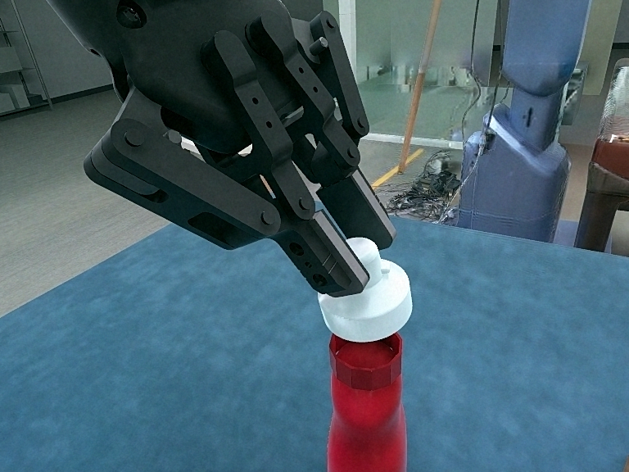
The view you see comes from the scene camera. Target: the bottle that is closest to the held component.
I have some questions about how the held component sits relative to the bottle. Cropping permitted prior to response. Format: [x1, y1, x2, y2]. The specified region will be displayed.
[270, 190, 470, 390]
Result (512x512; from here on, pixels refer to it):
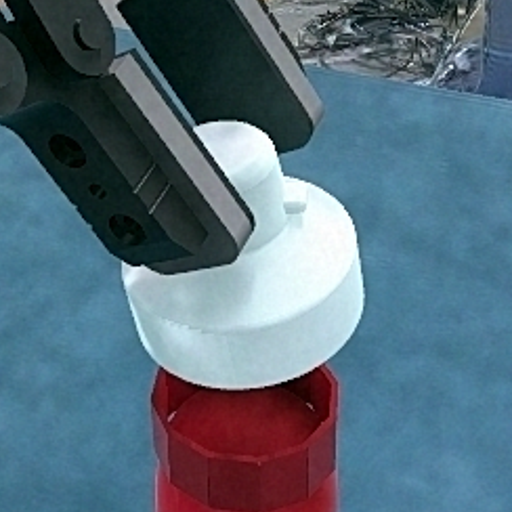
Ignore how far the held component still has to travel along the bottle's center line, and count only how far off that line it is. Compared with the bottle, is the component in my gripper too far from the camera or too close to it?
It's too far from the camera.
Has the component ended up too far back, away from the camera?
Yes
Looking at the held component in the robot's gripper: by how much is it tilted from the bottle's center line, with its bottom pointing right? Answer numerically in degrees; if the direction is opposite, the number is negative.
8
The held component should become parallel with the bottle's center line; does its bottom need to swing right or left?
left
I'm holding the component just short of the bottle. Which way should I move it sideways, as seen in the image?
Left.
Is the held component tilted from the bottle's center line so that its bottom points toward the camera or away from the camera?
away
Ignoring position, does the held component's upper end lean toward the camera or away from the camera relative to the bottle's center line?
toward
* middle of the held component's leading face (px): (248, 304)
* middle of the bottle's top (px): (244, 390)
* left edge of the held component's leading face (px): (137, 316)
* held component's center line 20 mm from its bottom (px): (230, 220)
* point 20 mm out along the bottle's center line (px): (241, 308)
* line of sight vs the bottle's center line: 47 degrees
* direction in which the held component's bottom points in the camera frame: [0.23, 0.82, 0.53]
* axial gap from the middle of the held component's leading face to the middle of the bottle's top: 2.0 cm
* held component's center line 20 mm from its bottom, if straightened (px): (245, 214)
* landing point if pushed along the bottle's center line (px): (251, 385)
